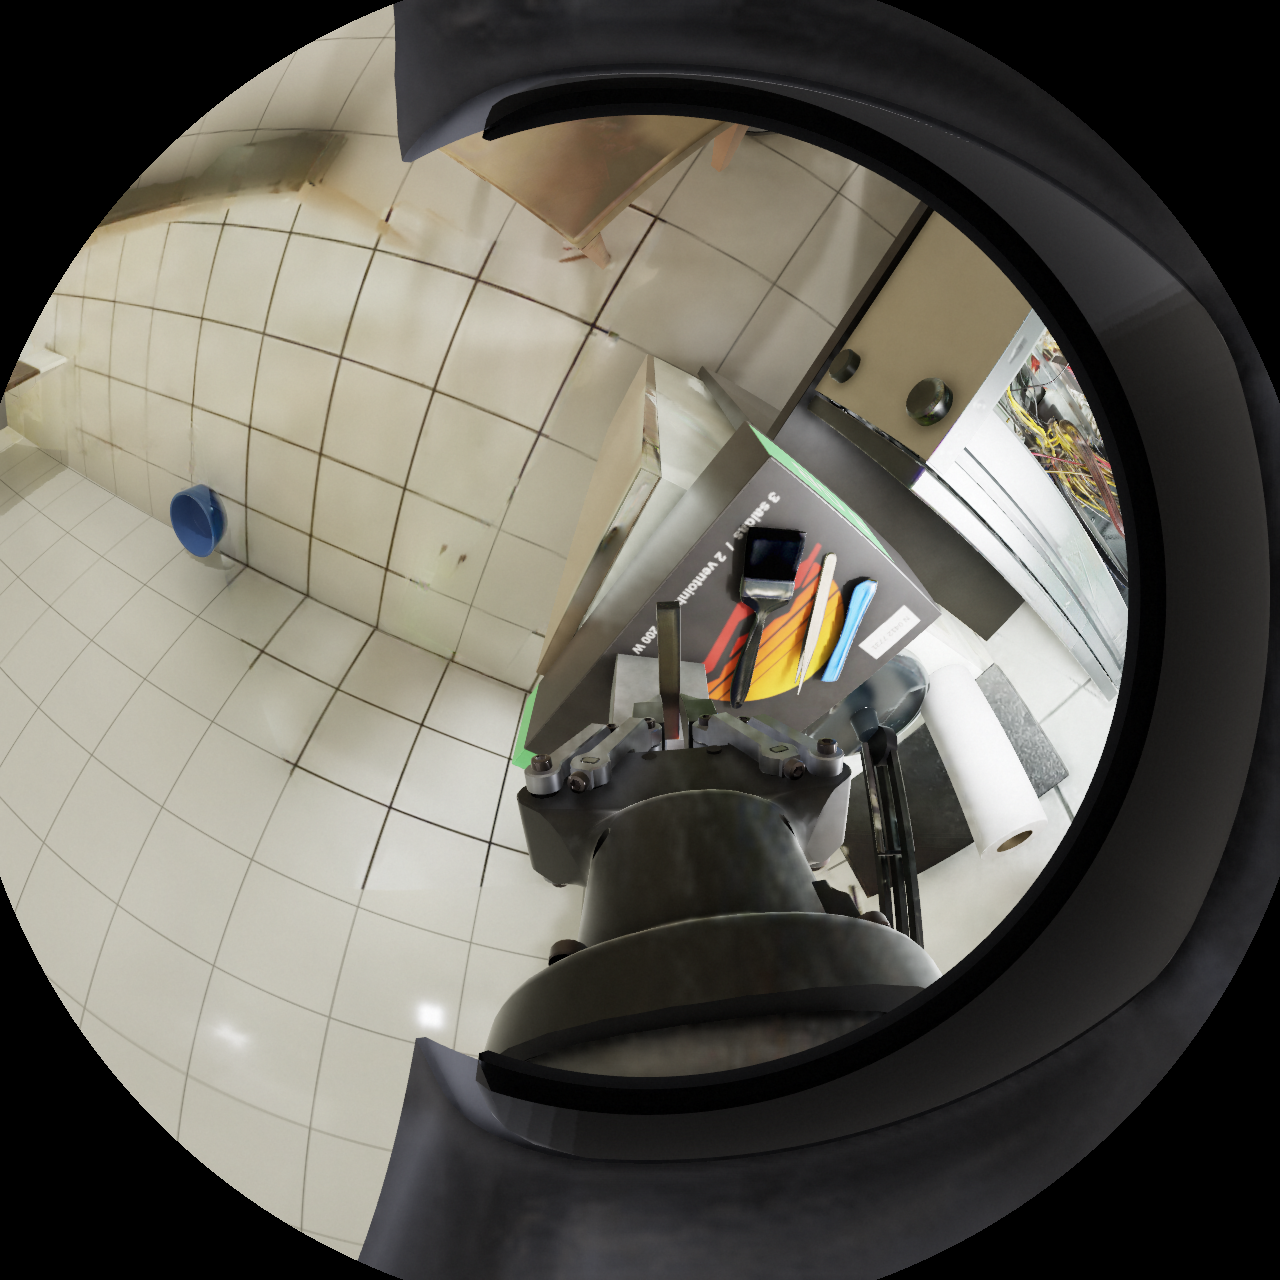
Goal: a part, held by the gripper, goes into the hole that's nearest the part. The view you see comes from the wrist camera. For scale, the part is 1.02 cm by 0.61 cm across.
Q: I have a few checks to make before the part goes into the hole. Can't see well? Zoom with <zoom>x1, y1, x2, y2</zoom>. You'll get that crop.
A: <zoom>610, 660, 710, 760</zoom>
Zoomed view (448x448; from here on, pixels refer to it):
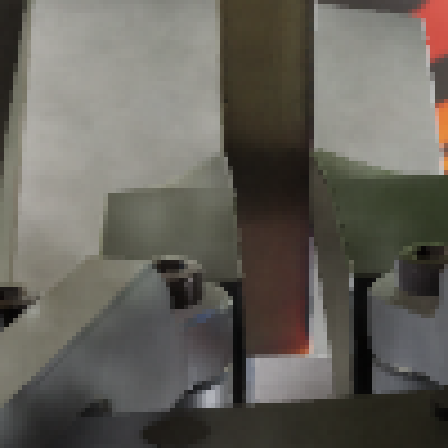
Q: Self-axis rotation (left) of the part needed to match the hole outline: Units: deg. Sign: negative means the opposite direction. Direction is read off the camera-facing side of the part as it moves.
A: +1.0
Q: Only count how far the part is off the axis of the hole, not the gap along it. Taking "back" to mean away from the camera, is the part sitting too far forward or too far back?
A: too far back
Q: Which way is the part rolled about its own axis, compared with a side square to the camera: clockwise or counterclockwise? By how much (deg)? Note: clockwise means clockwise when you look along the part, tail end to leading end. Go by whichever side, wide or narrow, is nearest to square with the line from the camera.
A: Counterclockwise, 2.2 degrees
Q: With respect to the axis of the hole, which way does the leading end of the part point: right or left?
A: Right
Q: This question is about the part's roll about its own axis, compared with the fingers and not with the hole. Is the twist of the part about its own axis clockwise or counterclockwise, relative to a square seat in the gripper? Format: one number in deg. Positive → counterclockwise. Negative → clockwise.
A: -0.7
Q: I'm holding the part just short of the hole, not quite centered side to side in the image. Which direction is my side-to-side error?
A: Leftward.
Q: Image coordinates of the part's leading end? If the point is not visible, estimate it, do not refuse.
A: (269, 340)
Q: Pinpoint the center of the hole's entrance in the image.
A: (302, 381)
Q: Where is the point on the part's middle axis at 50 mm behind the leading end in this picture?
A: (265, 43)
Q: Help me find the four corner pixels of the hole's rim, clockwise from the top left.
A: (254, 352), (348, 360), (351, 410), (255, 402)
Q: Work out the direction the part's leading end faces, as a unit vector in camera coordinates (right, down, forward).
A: [0.05, 0.77, 0.64]
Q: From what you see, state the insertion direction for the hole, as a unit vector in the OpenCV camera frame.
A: [-0.14, 0.76, 0.64]
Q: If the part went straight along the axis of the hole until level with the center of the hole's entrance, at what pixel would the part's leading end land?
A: (263, 358)
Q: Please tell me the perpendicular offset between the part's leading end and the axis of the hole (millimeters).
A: 6 mm
